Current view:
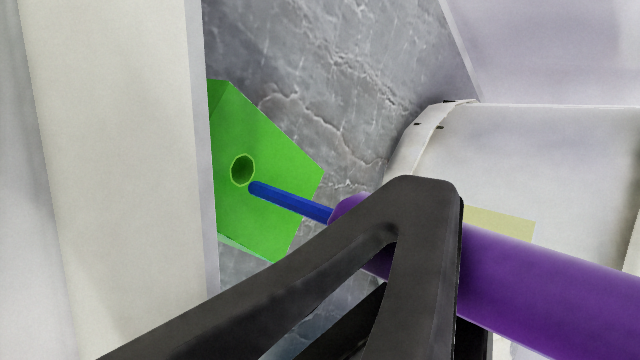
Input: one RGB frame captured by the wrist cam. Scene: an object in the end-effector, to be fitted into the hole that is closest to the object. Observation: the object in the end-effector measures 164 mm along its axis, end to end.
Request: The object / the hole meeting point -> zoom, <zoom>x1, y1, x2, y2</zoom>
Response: <zoom>210, 130, 330, 250</zoom>
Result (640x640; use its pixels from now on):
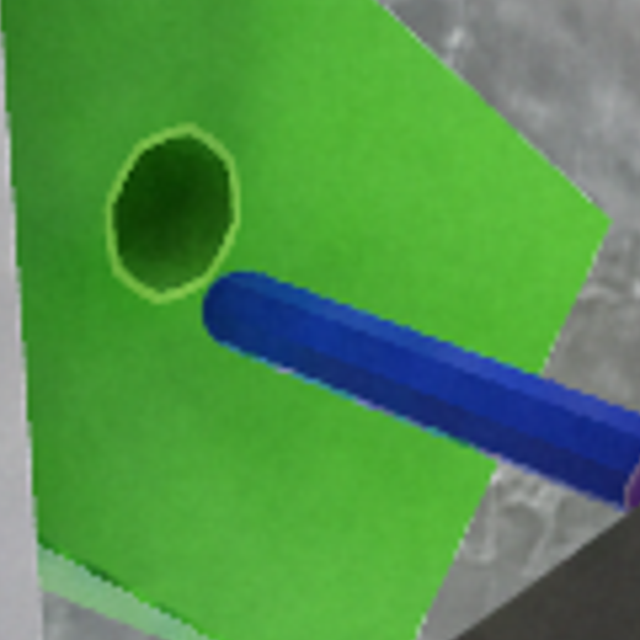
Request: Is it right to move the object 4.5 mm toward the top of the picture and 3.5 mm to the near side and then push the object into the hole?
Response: No. Swing the object's tail end 3° toward the top of the picture and 8° to the far side, pivoting on its leading end. Then make that move, and slide it straight in.
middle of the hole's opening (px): [174, 214]
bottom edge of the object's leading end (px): [208, 336]
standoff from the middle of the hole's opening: 2.4 mm
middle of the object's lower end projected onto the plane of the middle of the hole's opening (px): [193, 294]
